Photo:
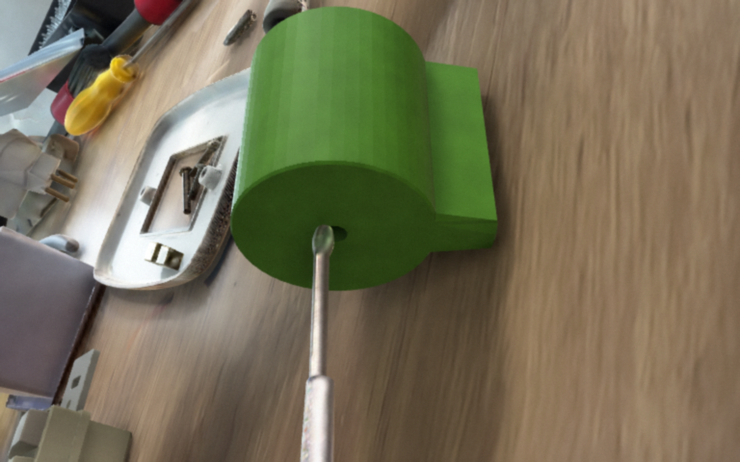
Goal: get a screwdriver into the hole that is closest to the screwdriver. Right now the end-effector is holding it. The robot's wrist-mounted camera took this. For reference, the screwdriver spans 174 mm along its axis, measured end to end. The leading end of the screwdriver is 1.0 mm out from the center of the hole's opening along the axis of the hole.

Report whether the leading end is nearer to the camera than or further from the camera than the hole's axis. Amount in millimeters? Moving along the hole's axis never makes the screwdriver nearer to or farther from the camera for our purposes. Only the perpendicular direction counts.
2.5 mm nearer
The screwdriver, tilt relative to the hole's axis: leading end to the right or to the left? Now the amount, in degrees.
0°
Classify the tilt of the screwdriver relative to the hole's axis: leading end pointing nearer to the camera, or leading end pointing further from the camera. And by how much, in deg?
3° further
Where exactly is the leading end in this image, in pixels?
(324, 229)
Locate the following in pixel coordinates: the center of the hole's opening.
(334, 234)
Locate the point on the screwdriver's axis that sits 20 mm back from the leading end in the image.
(320, 315)
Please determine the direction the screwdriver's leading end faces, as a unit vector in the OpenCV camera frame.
[0.00, -0.75, 0.66]
